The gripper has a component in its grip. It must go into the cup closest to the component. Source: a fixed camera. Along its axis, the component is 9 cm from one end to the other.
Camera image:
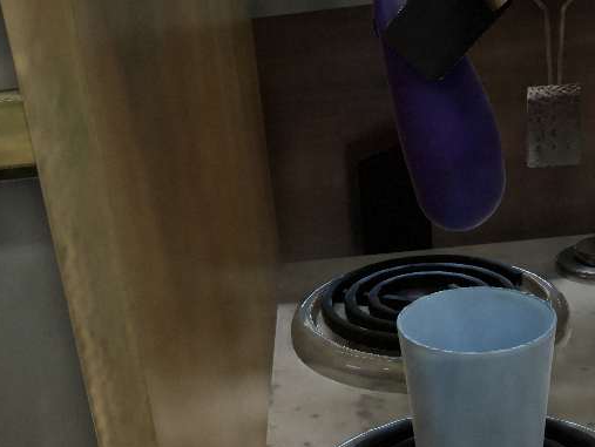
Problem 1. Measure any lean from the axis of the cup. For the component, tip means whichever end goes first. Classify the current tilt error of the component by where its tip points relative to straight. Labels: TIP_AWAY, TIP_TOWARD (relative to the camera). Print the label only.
TIP_AWAY
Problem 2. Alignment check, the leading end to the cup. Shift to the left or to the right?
right
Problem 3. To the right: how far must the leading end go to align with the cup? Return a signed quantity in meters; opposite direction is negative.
0.001
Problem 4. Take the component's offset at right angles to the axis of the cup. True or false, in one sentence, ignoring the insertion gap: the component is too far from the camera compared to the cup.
True, it is too far from the camera.
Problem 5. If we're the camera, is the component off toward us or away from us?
away from us
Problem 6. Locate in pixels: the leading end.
x=470, y=225
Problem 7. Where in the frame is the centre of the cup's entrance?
x=475, y=317
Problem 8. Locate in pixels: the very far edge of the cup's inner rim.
x=474, y=287
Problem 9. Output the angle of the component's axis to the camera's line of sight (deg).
68
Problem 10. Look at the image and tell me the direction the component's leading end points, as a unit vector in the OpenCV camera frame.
[0.35, 0.84, 0.41]
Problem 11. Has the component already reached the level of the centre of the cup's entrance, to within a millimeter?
no
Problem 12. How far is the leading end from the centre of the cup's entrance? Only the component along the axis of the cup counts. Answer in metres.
0.019 m
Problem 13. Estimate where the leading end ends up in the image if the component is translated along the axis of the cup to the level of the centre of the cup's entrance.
x=471, y=279
